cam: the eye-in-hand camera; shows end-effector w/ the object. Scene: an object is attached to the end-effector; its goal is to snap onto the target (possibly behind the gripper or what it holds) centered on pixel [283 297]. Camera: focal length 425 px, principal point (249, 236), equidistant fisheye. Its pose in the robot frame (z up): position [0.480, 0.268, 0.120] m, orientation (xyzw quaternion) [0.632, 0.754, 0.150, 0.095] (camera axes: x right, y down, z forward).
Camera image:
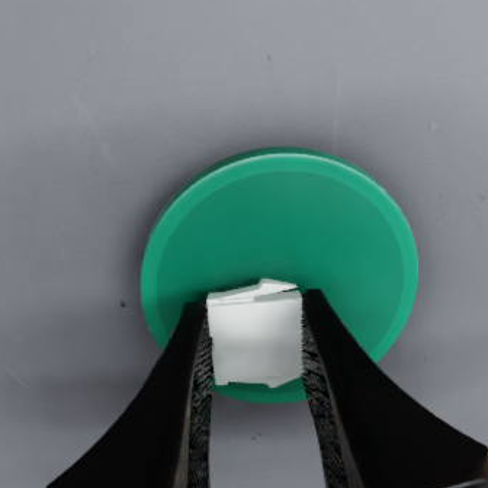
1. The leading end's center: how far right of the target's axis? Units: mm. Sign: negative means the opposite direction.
-9.4

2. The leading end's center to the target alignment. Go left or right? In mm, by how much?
right, 9.4 mm

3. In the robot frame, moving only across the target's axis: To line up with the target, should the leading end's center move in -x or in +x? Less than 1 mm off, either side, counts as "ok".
-x

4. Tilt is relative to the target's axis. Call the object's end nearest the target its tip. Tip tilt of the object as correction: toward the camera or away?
As correction, the tip should be tilted 14.3° toward the camera.

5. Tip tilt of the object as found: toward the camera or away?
As found, the tip is tilted 14.3° away from the camera.

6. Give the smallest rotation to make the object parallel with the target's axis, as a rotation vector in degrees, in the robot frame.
[-4, 14, 0]

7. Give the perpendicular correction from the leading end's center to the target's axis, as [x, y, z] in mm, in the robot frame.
[-8.8, 6.8, 0.0]

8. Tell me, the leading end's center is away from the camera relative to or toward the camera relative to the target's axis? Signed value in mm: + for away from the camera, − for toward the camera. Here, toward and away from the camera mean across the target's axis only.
5.9

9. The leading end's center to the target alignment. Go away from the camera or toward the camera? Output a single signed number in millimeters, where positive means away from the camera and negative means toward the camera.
-5.9

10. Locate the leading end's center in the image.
(257, 330)

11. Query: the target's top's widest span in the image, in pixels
283 px

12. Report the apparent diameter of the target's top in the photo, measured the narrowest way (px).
249 px

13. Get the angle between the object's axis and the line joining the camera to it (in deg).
18.7°

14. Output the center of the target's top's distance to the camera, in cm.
12.8 cm

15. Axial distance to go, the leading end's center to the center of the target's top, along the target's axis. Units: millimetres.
6.4 mm

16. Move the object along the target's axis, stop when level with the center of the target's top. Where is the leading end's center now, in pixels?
(255, 319)

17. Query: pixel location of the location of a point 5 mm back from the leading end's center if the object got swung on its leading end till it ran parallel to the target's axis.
(258, 339)

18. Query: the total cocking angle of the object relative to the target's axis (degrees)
14.4°
